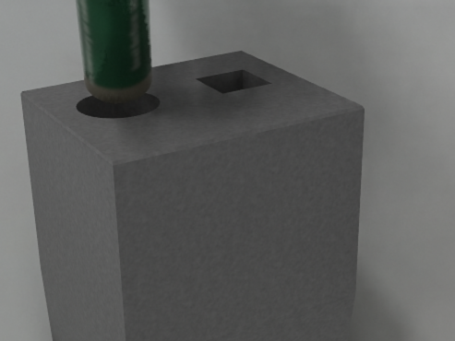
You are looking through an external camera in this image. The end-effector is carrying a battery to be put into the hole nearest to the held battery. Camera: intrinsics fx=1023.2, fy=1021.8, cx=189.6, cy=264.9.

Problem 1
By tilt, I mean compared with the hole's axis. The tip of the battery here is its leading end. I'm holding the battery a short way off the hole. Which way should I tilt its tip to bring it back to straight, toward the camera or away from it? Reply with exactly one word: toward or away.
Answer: toward
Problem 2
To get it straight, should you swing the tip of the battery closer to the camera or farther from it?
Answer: closer
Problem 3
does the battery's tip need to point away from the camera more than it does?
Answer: no
